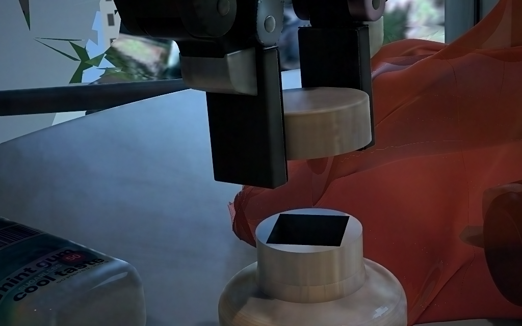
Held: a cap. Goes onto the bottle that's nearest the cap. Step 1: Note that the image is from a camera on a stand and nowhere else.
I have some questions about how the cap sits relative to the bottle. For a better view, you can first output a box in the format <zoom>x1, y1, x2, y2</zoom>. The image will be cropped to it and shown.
<zoom>220, 40, 440, 260</zoom>
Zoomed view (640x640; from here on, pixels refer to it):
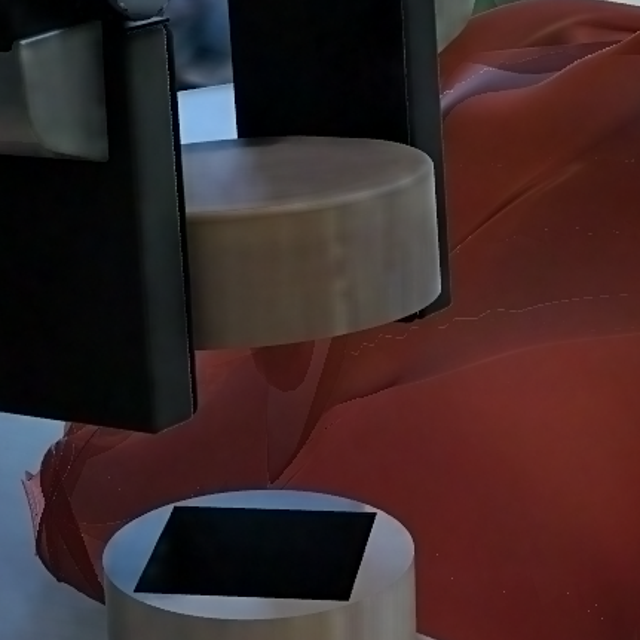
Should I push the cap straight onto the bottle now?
No. Swing the cap's top 6 degrees toward the camera, pivoting on its bottom. Shift the cap 0.0073 m toward the camera. Then guide it straight on.
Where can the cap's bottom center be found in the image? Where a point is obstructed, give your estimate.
(241, 300)
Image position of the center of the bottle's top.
(257, 551)
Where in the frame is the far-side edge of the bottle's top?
(254, 489)
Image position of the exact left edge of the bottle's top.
(100, 557)
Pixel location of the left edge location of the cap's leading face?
(43, 315)
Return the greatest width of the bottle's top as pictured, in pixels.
312 px
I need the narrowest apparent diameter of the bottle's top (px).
129 px
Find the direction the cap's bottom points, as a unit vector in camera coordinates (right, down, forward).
[0.09, 0.97, 0.24]
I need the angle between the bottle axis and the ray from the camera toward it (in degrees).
66 degrees
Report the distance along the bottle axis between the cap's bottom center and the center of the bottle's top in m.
0.0238 m
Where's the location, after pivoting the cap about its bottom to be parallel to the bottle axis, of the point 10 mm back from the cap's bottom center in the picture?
(236, 203)
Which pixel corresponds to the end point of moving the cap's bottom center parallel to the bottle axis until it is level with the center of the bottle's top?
(250, 521)
